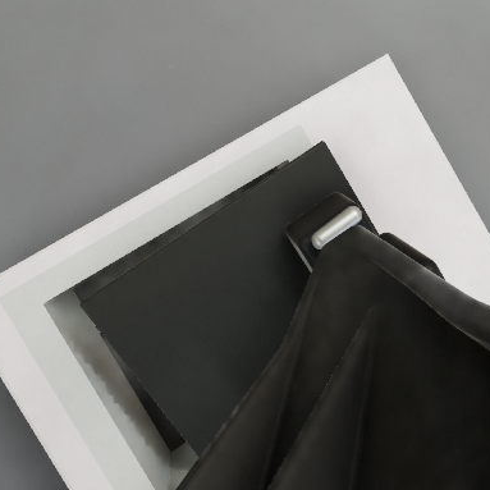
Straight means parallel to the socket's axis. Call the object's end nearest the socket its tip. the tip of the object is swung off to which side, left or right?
left
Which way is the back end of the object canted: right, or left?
It's canted right.
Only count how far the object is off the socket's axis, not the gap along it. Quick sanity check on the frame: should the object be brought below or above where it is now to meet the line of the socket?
Below
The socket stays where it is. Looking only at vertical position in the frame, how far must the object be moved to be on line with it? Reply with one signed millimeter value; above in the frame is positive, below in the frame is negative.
-6.3 mm
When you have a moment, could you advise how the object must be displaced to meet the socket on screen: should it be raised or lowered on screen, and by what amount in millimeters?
Lowered, 6.3 mm
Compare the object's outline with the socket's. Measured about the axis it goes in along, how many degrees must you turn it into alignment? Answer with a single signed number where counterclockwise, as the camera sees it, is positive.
-3.2 degrees
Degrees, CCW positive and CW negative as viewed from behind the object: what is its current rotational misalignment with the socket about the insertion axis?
3.2°
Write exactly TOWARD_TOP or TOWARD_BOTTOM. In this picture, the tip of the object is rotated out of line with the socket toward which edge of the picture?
TOWARD_TOP
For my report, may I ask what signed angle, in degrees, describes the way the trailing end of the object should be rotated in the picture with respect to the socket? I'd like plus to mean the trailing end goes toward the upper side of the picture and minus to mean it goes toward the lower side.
+10.4°
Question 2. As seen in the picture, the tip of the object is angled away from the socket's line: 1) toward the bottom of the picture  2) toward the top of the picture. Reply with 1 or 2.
2
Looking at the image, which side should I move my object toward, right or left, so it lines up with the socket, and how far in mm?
Left, 9.6 mm
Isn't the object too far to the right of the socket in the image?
Yes
